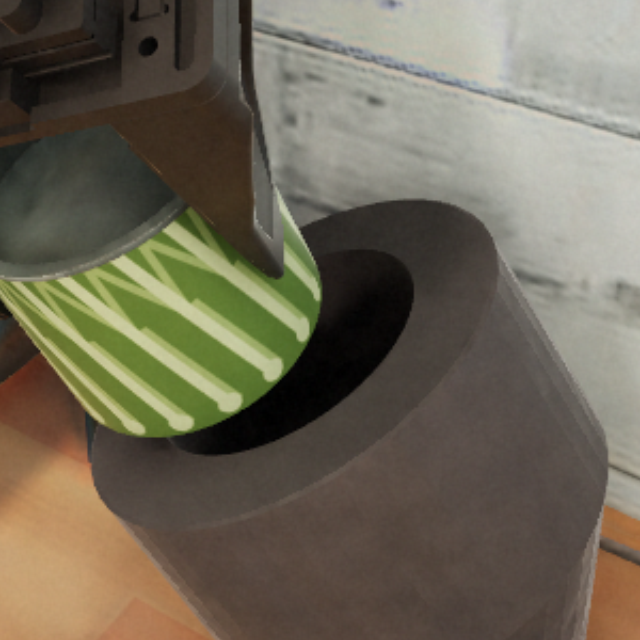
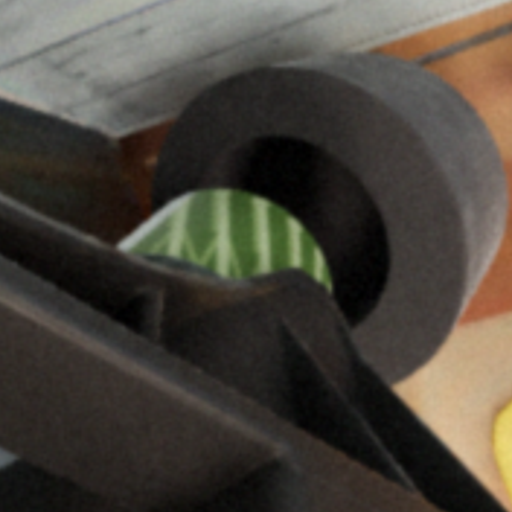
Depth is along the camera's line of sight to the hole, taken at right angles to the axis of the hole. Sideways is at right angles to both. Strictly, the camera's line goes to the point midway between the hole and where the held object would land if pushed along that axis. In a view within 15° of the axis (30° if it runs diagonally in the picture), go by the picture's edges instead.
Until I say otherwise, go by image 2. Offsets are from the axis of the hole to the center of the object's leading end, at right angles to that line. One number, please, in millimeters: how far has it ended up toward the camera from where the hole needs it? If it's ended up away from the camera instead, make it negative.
-16.9 mm
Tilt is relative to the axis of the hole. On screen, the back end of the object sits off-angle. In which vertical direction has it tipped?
Down
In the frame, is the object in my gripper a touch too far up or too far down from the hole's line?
down
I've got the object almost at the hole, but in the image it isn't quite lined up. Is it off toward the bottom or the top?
bottom
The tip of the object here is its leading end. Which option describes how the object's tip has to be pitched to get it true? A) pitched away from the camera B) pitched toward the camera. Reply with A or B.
B
